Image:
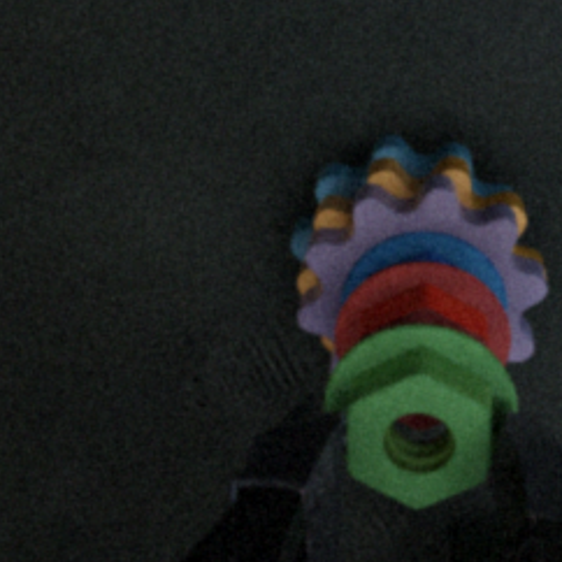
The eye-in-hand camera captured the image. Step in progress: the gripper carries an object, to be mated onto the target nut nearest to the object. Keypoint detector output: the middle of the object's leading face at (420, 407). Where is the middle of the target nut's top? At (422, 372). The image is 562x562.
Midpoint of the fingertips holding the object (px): (419, 425)
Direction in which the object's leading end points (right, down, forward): [-0.02, -0.23, 0.97]
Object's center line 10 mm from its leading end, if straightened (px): (420, 437)
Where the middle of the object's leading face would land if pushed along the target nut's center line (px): (420, 380)
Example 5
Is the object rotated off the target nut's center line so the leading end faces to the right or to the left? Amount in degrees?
Right, 2°
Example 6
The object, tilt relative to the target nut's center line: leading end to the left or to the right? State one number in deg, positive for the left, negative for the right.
-2
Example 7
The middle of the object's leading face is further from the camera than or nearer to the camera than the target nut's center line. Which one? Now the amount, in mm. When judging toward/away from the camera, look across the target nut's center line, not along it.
Further, 1.8 mm
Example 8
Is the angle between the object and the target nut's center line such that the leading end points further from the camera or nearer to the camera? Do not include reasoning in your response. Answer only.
Further
